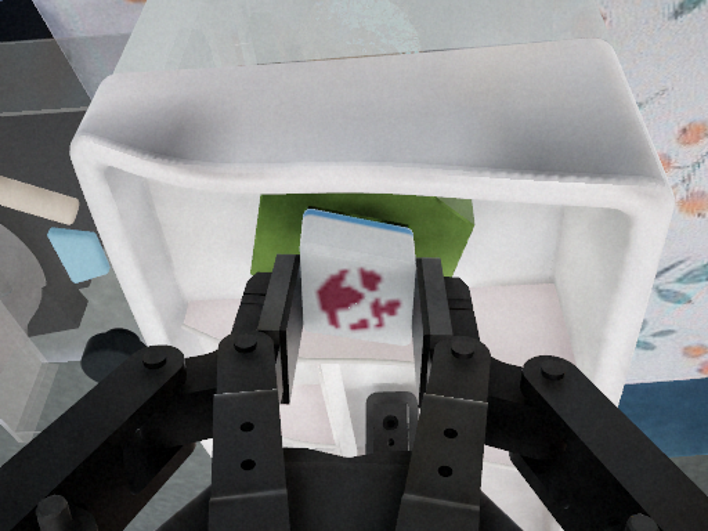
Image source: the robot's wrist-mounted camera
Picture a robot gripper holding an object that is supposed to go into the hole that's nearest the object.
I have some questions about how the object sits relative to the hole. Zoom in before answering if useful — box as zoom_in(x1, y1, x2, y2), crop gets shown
zoom_in(250, 70, 520, 340)
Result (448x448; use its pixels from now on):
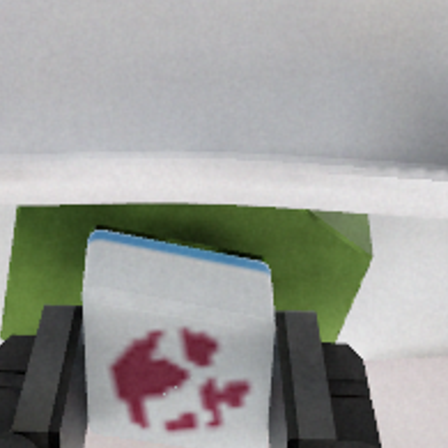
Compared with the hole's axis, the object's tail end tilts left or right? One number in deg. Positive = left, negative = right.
-1.3
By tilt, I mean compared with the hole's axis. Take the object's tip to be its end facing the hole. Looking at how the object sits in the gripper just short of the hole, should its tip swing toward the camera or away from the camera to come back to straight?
Its tip should swing 9.0° toward the camera.
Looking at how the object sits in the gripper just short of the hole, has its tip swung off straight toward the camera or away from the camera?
Its tip has swung 9.0° away from the camera.
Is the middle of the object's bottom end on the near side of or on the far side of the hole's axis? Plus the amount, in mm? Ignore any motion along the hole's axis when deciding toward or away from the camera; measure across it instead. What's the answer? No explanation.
10 mm to the near side
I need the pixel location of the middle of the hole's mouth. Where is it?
[178, 301]
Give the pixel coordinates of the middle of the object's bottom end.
[179, 311]
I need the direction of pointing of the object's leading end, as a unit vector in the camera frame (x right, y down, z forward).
[0.00, -0.62, 0.79]
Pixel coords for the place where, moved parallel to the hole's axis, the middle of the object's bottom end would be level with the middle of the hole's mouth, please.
[181, 263]
